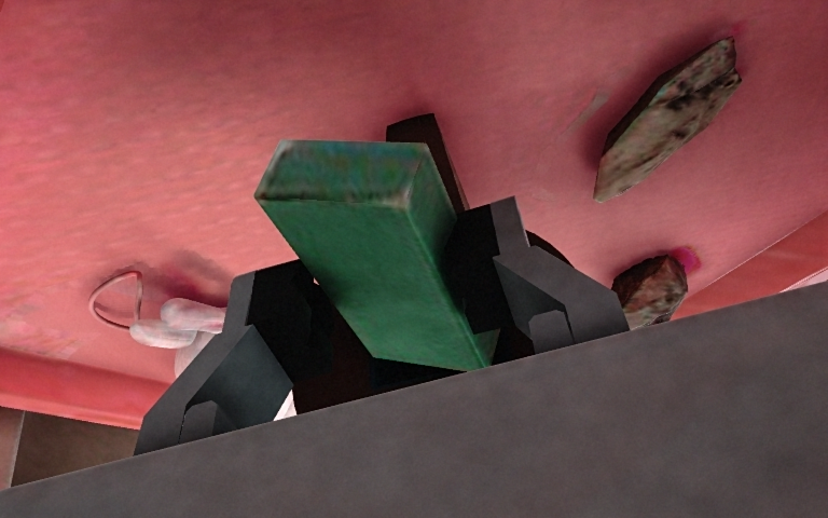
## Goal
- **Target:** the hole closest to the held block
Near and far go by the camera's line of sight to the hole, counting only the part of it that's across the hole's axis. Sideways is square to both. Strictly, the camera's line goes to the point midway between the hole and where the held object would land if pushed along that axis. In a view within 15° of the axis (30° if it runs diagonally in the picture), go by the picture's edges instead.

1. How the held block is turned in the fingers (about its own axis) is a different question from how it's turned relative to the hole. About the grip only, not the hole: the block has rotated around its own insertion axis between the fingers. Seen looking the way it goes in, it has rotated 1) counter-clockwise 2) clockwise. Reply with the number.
2
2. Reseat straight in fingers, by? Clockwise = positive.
-24°
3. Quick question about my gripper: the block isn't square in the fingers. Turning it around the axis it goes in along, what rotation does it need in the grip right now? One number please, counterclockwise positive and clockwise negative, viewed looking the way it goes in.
24°
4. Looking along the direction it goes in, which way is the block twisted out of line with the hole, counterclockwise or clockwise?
It's twisted 22° clockwise out of line.
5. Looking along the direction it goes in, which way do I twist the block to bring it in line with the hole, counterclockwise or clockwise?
Twist it 22° counterclockwise.
